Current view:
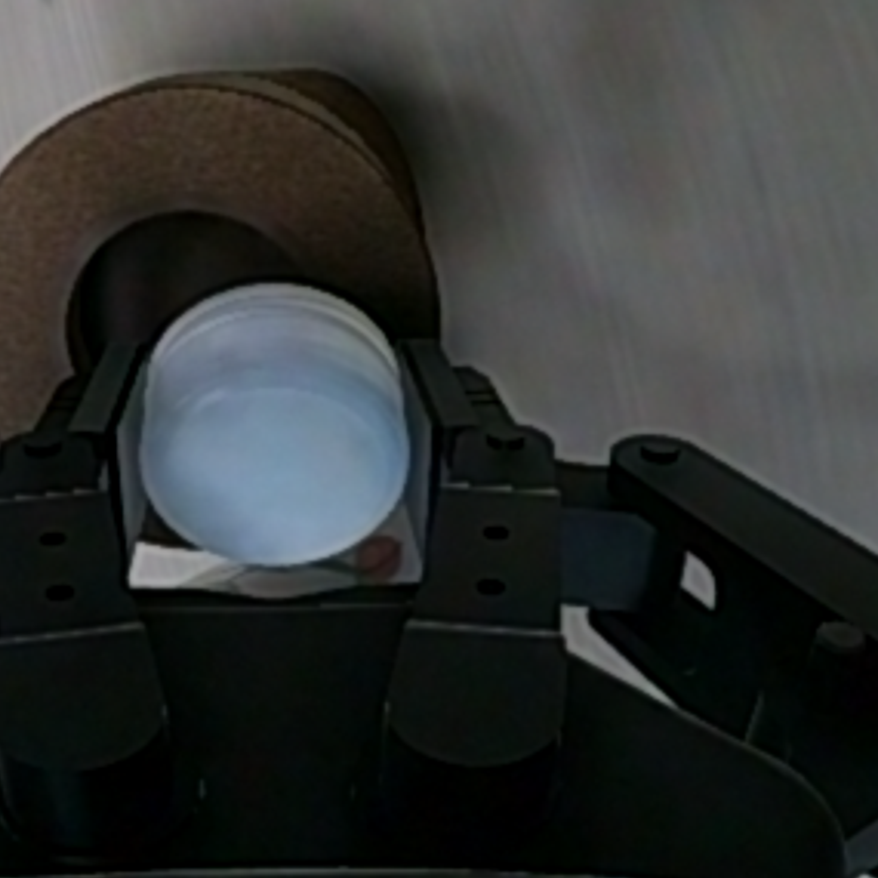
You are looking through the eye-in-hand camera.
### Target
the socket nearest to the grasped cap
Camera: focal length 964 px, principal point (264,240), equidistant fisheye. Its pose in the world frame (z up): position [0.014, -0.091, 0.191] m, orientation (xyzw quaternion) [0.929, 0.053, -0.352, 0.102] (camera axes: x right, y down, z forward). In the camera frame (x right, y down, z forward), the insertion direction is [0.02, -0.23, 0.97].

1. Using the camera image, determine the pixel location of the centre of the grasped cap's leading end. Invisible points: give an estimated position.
(273,394)
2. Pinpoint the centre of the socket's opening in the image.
(191,337)
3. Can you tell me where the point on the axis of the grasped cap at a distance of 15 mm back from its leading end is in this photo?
(274,452)
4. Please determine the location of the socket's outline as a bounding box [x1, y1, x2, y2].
[65, 210, 320, 452]
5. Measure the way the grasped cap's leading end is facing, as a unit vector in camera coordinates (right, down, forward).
[-0.01, -0.44, 0.90]
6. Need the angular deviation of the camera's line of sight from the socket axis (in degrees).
20
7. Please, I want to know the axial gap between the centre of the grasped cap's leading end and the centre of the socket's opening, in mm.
8.9
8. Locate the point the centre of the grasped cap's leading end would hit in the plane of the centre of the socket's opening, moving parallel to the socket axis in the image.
(273,374)
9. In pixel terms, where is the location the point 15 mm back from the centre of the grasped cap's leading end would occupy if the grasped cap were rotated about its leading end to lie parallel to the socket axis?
(271,432)
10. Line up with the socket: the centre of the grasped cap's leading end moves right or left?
left
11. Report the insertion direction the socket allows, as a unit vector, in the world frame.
[-0.65, 0.00, -0.76]
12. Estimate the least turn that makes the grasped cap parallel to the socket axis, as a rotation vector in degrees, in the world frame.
[-10, -2, 9]
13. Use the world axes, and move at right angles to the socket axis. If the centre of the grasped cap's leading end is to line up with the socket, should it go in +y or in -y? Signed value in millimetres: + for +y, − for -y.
6.2
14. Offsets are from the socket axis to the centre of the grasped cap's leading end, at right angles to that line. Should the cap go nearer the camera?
Yes
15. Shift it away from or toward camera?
Toward
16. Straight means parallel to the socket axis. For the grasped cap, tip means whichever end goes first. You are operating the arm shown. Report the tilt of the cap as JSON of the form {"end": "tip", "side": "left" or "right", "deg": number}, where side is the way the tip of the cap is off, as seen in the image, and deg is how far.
{"end": "tip", "side": "left", "deg": 3}
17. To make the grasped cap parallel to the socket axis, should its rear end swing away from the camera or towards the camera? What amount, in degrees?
13° towards
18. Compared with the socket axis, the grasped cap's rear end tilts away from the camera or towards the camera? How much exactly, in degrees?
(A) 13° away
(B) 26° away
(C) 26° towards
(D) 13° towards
A
